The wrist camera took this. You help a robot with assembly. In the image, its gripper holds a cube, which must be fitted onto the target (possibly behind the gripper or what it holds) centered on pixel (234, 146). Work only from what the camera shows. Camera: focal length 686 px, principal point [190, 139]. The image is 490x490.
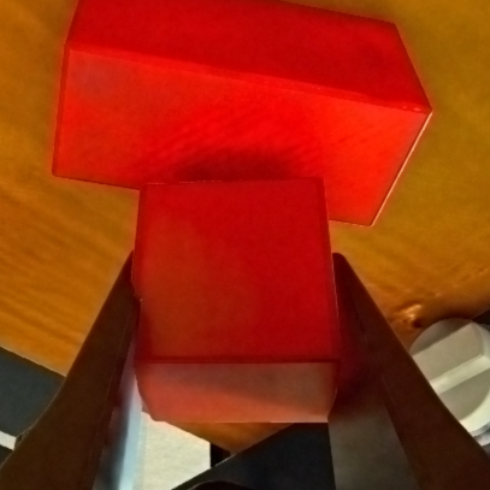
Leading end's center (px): [235, 225]
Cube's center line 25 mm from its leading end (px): [236, 366]
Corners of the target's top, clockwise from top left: [62, 41], [437, 109], [373, 231], [48, 179]
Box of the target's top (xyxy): [48, 41, 437, 231]
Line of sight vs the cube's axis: 60°
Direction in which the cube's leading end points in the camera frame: [0.03, -0.79, 0.61]
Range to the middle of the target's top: 11.7 cm
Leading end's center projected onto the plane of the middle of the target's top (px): [234, 201]
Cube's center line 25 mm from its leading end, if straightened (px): [240, 347]

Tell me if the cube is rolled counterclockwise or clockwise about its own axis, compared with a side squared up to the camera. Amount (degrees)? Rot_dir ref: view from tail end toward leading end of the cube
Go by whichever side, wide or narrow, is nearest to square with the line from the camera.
Counterclockwise, 3°

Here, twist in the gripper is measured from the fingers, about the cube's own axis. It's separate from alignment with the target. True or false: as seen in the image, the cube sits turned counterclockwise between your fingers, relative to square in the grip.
True

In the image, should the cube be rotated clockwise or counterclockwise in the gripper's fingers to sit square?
clockwise

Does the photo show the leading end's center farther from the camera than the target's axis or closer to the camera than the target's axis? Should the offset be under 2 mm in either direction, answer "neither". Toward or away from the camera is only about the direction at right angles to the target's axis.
Farther

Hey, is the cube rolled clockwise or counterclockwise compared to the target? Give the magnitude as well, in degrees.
Counterclockwise, 17°

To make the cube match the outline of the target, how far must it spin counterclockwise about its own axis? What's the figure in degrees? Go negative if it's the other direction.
-17

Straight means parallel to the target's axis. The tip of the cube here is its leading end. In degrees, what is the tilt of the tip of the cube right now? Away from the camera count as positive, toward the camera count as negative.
-14°

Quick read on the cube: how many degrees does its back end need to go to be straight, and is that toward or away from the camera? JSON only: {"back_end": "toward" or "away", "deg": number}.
{"back_end": "toward", "deg": 14}
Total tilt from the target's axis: 14°
